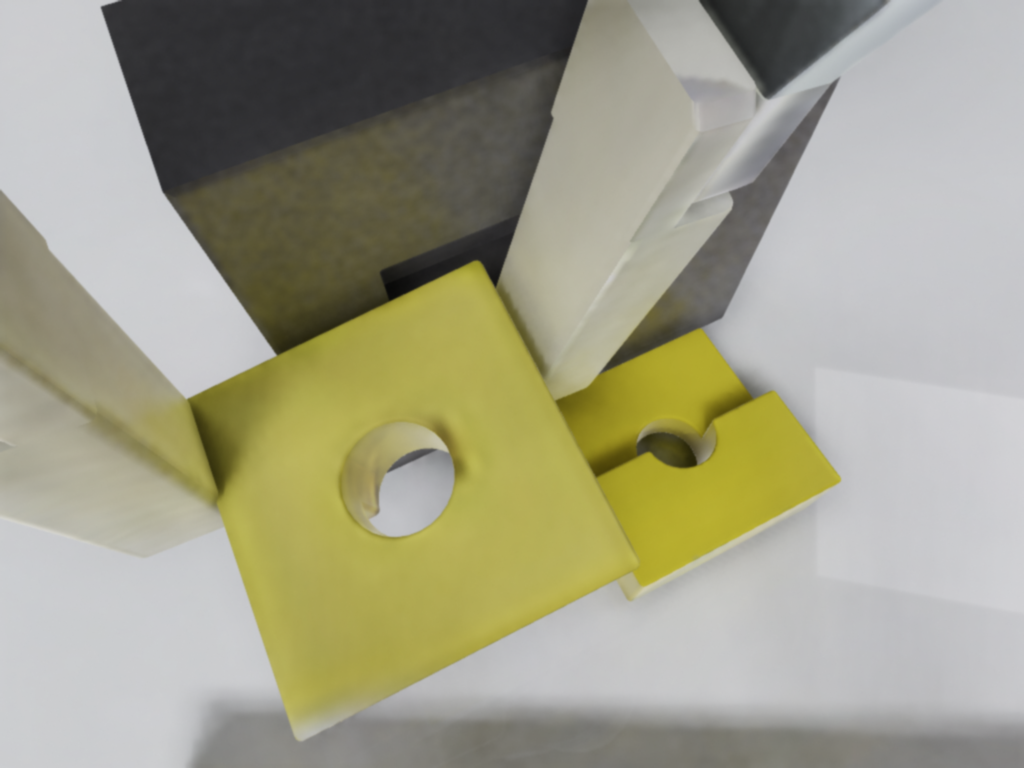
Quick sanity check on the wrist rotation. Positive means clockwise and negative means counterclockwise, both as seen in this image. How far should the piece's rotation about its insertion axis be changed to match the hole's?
8°
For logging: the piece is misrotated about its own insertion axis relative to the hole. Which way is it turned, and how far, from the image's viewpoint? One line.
counterclockwise 8 degrees
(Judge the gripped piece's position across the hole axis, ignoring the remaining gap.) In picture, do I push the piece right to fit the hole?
Yes
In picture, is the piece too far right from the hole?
No
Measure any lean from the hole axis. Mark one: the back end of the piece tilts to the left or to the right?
left
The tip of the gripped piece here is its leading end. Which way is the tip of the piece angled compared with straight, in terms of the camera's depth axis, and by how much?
Toward the camera, 7°
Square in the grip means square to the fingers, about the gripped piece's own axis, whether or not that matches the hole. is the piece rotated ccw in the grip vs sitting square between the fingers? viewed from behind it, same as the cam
yes
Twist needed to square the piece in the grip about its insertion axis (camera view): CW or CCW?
CW
